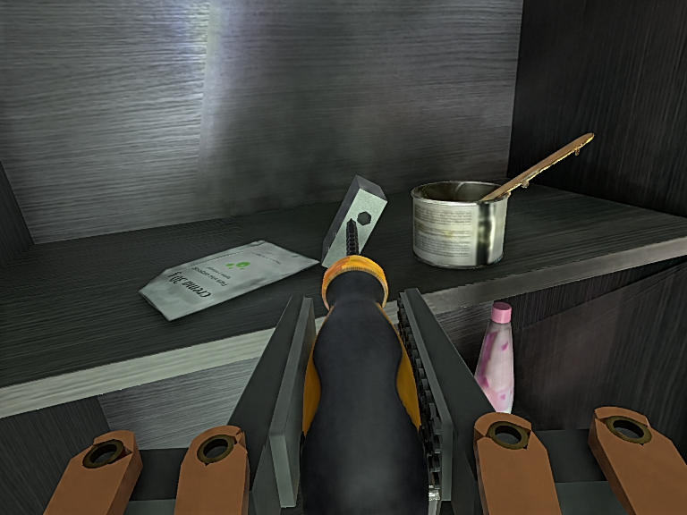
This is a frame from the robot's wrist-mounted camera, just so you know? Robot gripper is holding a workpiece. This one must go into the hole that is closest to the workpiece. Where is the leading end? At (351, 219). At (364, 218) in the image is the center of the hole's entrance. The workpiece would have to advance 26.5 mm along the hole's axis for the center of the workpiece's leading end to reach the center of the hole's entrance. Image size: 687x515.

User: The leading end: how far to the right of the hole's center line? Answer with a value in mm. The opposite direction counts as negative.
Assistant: -8.0
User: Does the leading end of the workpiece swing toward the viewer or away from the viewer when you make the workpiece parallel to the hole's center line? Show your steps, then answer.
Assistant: Leading end at (351, 219)
50 mm back along its center line: (353, 259)
If it were straight, that would be at (355, 251)
The difference has a component of 8.0 px away from the viewer
At about 2.03 px/mm, that's 8.0 / 2.03 = 3.9 mm
Its tail end leans asin(3.9 / 50) = 4° that way, so its leading end points toward the viewer
Answer: Away
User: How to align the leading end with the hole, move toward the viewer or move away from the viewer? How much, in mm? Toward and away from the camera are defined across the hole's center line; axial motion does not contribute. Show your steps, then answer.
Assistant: Leading end at (351, 219), hole at (364, 218)
Gap along the axis ≈ 26.5 mm
Pushed straight in, it lands at (349, 208)
Its miss has a component of 13.2 px toward the viewer
Scale that way ≈ 1.5 px/mm
Offset = 13.2 / 1.5 = 8.8 mm
Answer: 8.8 mm away
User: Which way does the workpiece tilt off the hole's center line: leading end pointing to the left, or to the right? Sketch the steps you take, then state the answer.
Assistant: Leading end at (351, 219)
50 mm back along its center line: (353, 259)
If it were straight, that would be at (355, 251)
The difference has a component of 3.9 px to the left
At about 2.19 px/mm, that's 3.9 / 2.19 = 1.8 mm
Its tail end leans asin(1.8 / 50) = 2° that way, so its leading end points to the right
Answer: Right
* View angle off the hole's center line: 17 degrees
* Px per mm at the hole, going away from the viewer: 1.5
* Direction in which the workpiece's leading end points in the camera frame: [0.00, -0.46, 0.89]
